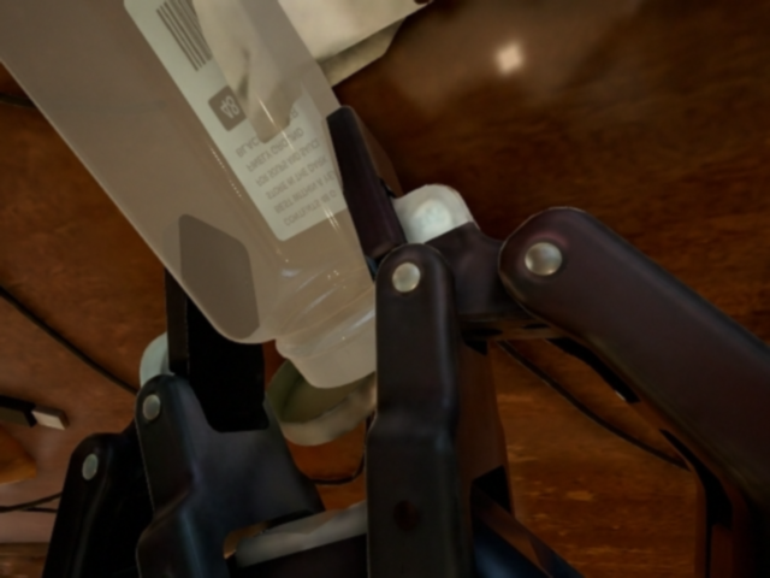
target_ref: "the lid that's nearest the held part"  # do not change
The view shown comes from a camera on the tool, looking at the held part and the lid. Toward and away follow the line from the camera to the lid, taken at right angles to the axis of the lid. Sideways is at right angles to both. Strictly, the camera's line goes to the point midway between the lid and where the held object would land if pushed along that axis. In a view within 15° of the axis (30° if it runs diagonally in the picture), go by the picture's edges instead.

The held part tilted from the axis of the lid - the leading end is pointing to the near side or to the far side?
near side
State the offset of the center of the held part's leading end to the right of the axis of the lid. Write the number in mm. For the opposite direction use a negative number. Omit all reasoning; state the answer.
14.5
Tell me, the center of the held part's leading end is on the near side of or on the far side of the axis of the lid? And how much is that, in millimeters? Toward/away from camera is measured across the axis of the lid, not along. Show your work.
Leading end at (363, 339), lid at (322, 367)
Gap along the axis ≈ 12.2 mm
Pushed straight in, it lands at (383, 370)
Its miss has a component of 38.1 px to the near side
Scale that way ≈ 1.74 px/mm
Offset = 38.1 / 1.74 = 21.9 mm
So: 21.9 mm to the near side
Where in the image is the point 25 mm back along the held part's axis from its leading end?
(314, 262)
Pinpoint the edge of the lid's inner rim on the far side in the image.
(308, 343)
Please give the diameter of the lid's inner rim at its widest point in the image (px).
135
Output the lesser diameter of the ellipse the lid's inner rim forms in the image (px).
64
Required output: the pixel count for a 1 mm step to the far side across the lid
1.5
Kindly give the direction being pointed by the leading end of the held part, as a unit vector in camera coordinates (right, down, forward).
[0.47, 0.81, 0.35]
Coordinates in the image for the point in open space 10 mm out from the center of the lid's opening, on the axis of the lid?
(306, 345)
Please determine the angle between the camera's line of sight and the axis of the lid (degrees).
61
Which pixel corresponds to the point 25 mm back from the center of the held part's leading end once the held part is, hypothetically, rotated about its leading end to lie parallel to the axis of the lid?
(314, 264)
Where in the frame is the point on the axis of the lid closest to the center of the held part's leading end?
(302, 340)
